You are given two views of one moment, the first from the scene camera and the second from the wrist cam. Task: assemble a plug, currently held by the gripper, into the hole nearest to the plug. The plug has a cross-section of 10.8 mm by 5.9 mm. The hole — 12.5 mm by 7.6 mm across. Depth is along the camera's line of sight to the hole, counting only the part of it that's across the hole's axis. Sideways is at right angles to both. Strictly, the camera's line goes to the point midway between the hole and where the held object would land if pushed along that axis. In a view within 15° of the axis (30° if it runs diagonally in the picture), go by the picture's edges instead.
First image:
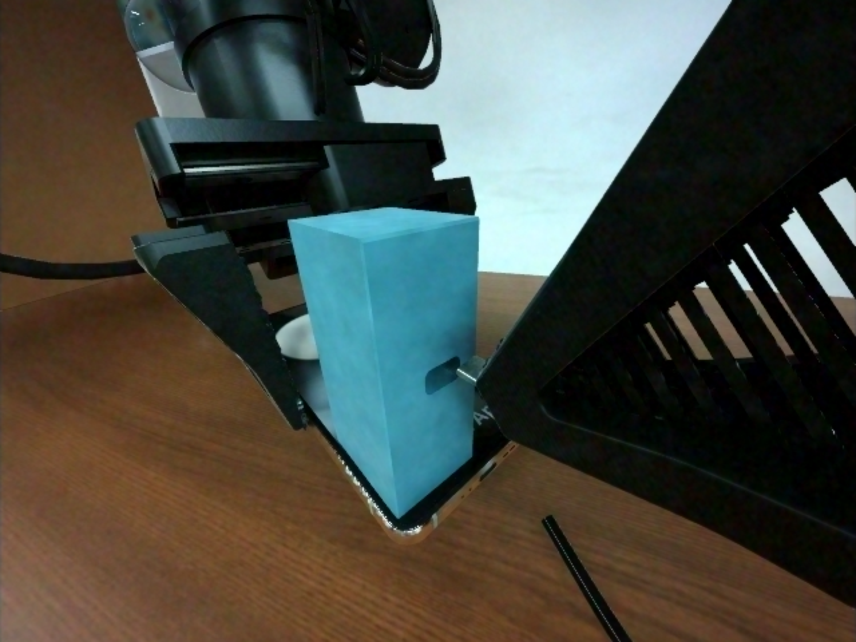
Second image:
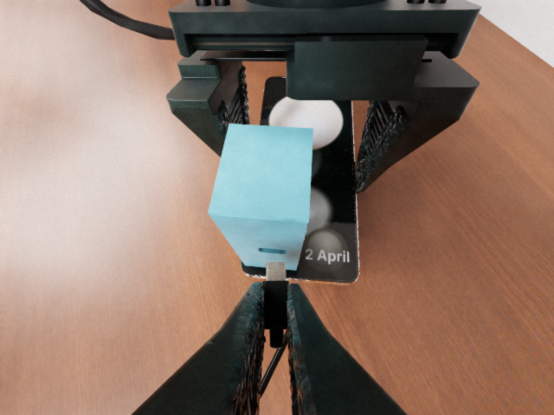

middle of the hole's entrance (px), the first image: (443, 375)
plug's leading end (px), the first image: (466, 364)
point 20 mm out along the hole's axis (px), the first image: (506, 415)
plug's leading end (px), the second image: (275, 262)
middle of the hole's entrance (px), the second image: (272, 251)
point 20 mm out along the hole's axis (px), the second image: (267, 298)
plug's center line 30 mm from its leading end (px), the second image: (276, 342)
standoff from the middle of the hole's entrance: 0.59 cm
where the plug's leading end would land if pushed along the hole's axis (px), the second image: (277, 248)
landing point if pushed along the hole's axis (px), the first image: (449, 355)
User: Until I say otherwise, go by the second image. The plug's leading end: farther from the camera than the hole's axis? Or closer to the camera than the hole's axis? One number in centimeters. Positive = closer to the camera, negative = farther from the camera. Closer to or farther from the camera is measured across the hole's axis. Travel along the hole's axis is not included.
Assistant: 0.54
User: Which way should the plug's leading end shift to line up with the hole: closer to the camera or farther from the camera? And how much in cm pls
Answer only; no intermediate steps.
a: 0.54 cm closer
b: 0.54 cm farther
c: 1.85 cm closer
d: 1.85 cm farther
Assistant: b
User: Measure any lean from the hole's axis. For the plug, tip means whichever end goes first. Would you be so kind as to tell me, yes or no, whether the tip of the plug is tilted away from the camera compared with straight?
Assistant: No
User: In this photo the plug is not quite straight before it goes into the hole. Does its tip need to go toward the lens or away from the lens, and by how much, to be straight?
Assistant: Away from the lens, 7°
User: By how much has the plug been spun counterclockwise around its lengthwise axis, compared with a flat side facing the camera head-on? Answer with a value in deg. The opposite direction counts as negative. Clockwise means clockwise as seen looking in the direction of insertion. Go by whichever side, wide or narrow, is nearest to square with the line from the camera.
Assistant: 3
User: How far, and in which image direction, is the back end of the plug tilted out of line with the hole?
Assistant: 7° to the right
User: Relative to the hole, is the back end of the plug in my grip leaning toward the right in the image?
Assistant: Yes
